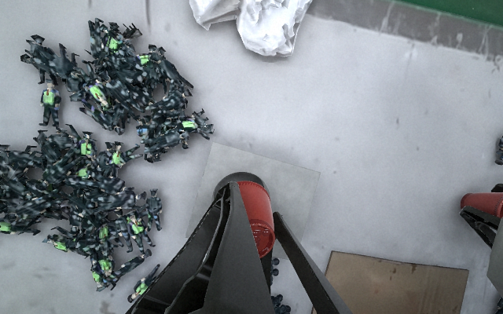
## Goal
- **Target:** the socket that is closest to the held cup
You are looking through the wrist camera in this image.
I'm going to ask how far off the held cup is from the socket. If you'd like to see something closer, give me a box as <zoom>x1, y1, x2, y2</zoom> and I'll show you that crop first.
<zoom>180, 140, 300, 260</zoom>
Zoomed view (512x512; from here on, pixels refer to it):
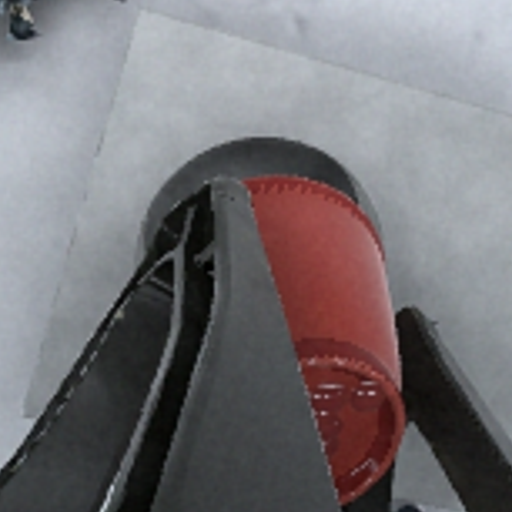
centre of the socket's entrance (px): (262,261)
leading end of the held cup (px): (265,284)
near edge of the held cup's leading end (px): (240,178)
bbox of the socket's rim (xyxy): [134, 137, 384, 384]
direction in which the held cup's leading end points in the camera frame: [-0.21, -0.34, 0.92]
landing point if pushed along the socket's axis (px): (260,266)
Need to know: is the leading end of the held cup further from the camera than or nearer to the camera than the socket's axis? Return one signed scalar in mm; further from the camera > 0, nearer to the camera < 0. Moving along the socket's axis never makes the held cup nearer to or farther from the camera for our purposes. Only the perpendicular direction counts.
0.7
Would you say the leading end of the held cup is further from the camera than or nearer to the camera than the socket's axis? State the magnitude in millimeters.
0.7 mm further
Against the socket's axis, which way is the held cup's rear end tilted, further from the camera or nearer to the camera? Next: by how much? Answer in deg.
19 degrees further
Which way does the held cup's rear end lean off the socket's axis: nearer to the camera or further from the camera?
further
